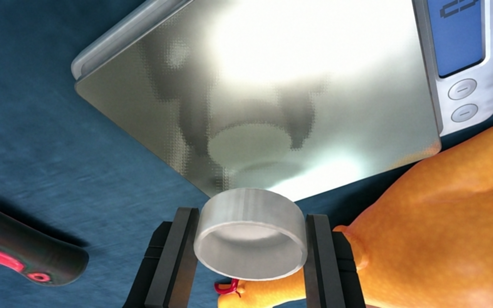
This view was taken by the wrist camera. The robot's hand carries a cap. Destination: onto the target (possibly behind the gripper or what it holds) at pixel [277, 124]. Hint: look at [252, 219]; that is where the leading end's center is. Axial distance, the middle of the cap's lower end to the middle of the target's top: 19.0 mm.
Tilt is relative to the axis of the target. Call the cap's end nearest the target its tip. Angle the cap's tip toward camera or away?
toward
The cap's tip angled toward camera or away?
away
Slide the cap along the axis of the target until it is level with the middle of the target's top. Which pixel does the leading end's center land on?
[251, 181]
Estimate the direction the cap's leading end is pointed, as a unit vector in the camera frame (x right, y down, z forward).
[0.07, -0.67, 0.74]
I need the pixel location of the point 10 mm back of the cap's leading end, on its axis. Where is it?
[250, 241]
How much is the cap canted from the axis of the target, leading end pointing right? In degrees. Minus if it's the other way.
4
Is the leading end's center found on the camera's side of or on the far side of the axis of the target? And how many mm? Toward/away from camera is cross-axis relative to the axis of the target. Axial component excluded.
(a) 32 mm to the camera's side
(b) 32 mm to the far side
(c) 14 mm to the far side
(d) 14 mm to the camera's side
b
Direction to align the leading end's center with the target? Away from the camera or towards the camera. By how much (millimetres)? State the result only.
32 mm towards
